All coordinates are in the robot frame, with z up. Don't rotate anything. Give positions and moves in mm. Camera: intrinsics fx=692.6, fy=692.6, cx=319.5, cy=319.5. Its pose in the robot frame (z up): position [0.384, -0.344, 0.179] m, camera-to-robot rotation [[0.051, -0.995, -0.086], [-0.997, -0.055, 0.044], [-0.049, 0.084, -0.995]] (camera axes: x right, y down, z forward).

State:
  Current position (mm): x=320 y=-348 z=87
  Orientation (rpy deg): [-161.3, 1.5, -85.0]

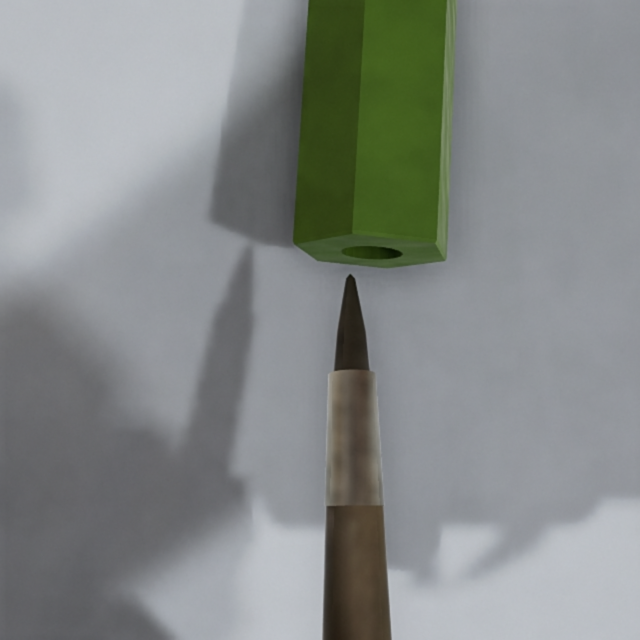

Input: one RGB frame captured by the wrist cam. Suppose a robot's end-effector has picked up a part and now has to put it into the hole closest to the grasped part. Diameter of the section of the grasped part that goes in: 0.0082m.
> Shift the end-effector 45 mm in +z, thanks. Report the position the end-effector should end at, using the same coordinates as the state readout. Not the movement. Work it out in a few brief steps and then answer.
Now at x=320 y=-348 z=87
Move by x=0 y=0 z=45
x: 320 + 0 = 320
y: -348 + 0 = -348
z: 87 + 45 = 132
Answer: x=320 y=-348 z=132
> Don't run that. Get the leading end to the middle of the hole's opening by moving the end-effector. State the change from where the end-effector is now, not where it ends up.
x=4 y=-3 z=-4
